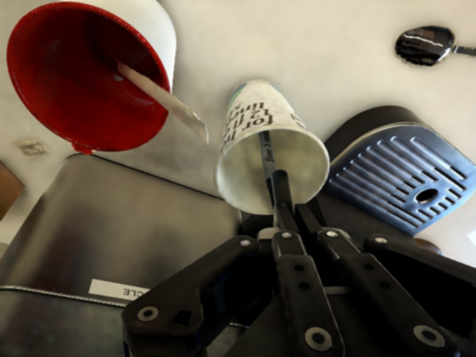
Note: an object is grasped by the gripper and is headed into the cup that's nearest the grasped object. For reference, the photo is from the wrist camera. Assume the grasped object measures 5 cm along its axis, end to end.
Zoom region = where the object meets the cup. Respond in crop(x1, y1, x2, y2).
crop(160, 0, 400, 240)
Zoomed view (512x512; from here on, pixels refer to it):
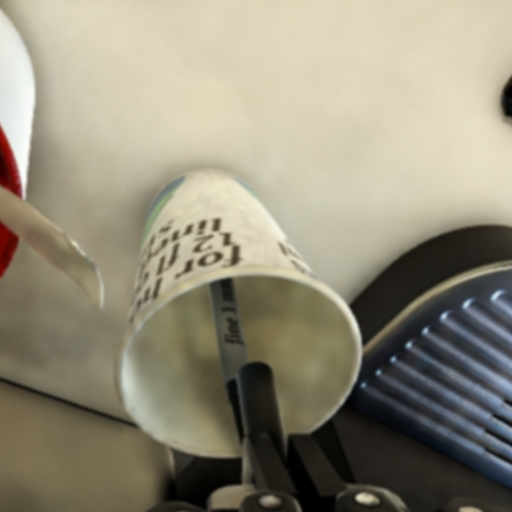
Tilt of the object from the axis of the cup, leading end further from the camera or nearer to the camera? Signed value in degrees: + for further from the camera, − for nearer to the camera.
0
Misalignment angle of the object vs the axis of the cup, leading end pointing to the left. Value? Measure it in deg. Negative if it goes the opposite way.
-3
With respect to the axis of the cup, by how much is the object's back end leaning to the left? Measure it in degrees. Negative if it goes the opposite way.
3
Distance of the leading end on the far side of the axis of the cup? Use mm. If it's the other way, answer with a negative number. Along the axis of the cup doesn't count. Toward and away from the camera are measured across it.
-12
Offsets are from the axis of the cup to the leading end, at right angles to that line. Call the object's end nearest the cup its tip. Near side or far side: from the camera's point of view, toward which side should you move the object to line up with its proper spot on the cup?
Far side
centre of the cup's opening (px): (238, 376)
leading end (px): (254, 375)
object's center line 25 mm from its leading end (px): (264, 431)
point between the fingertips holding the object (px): (272, 468)
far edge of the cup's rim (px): (257, 451)
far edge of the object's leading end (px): (257, 388)
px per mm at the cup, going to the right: 2.8
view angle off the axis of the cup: 42°
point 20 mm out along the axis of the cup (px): (247, 415)
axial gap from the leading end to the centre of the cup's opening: 15 mm
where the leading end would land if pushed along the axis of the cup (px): (247, 347)
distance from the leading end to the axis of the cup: 13 mm
